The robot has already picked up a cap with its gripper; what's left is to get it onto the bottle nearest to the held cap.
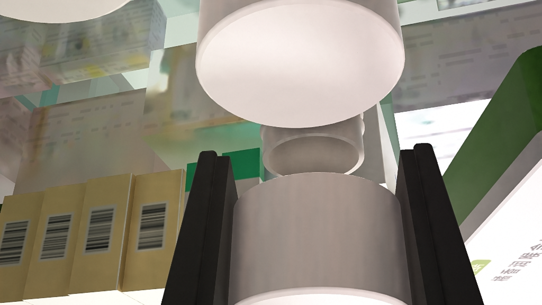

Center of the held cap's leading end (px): [316, 214]
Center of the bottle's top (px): [313, 159]
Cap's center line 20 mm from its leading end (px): [318, 294]
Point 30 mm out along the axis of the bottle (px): [318, 273]
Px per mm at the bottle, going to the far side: 1.9
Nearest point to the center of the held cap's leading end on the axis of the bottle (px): [315, 214]
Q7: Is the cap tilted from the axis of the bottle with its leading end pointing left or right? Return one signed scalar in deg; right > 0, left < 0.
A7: 1
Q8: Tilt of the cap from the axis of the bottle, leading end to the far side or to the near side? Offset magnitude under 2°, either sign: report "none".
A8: Far side
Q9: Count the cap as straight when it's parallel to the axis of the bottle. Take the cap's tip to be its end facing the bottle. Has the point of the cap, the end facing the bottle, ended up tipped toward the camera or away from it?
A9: Away from it
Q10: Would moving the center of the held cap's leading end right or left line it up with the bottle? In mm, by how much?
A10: Left, 0.1 mm
